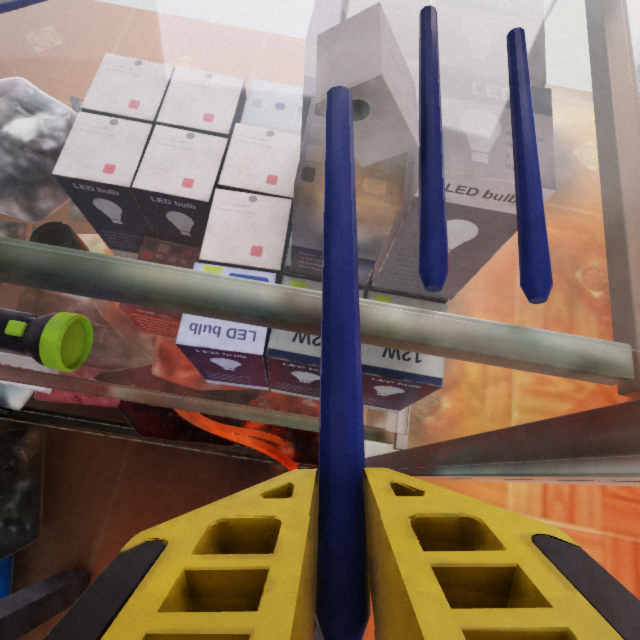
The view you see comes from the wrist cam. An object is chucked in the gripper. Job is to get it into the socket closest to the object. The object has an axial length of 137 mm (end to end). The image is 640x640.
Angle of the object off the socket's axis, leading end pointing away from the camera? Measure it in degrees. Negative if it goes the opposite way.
1
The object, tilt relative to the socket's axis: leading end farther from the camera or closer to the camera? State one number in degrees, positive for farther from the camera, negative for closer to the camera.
1
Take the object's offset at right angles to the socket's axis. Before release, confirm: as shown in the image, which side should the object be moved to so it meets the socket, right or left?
Right
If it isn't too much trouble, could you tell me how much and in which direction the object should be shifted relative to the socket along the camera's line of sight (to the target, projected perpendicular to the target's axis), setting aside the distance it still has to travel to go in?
16.0 mm away from the camera
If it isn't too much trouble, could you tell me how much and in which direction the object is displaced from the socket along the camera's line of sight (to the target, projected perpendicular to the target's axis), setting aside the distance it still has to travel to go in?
16.0 mm toward the camera
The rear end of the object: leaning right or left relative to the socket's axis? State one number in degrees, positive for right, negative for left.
1
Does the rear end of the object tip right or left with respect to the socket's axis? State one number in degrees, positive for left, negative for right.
-1
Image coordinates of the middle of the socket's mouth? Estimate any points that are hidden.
(356, 110)
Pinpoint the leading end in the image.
(338, 96)
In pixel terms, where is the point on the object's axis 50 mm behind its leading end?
(339, 243)
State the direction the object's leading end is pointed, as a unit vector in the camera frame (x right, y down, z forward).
[0.01, -0.94, 0.35]
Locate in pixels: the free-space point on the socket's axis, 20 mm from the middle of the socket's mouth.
(357, 158)
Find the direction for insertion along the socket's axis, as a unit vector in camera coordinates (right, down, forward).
[0.02, -0.94, 0.34]
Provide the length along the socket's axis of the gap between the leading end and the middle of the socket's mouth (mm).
10.7 mm
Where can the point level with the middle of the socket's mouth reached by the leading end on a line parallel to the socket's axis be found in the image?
(339, 70)
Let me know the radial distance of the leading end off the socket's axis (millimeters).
16.9 mm
